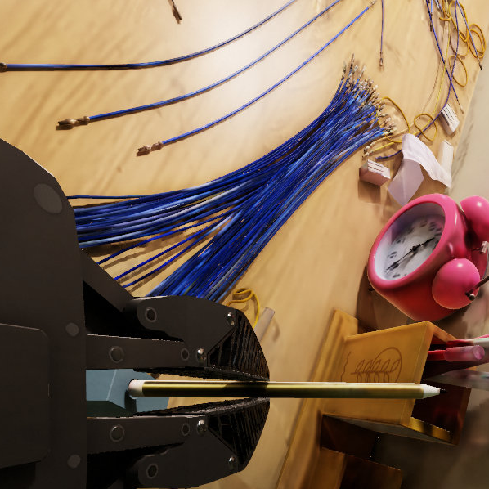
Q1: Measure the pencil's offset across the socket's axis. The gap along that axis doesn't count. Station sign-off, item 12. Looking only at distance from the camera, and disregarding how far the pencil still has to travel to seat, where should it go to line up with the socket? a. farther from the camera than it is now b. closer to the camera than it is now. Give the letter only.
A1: a

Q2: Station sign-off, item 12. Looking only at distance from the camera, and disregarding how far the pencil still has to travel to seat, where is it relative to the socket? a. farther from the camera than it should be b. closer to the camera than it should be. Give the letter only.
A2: b
